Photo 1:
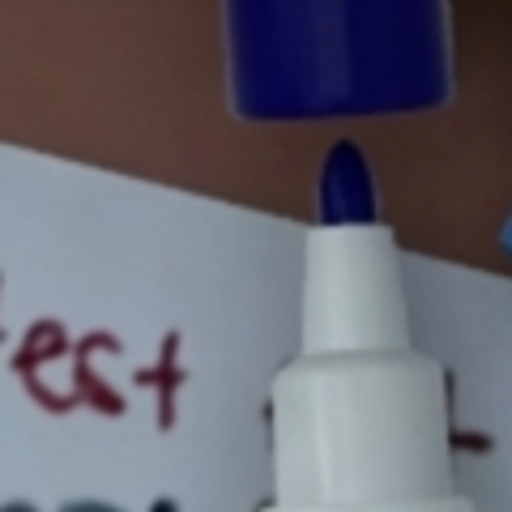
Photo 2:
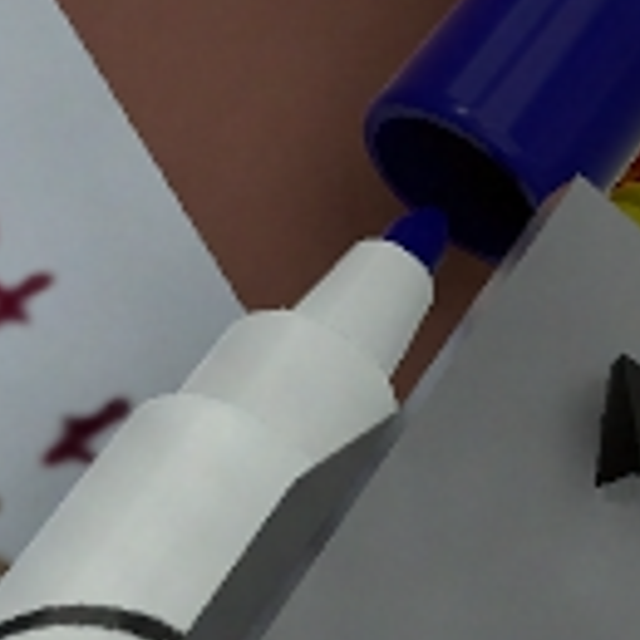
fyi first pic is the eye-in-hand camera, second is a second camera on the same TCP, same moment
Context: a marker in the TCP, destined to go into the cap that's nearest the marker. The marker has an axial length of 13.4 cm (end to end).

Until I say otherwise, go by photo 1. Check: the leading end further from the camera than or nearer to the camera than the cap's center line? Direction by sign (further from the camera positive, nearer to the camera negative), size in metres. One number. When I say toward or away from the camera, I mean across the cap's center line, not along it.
0.000

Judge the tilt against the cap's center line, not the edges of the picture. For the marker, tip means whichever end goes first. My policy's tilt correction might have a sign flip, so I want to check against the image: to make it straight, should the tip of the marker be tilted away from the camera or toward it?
The tip should be tilted toward the camera.

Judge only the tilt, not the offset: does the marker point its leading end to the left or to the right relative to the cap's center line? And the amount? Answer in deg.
0°

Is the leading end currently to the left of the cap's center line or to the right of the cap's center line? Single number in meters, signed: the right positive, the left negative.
0.000
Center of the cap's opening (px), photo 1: (341, 109)
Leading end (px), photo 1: (344, 137)
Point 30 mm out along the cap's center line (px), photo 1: (367, 507)
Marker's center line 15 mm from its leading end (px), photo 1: (355, 342)
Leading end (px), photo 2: (439, 210)
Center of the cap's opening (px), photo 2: (457, 188)
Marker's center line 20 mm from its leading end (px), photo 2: (292, 411)
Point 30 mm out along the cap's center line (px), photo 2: (187, 523)
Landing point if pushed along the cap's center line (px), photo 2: (456, 189)
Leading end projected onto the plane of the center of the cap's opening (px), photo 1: (342, 109)
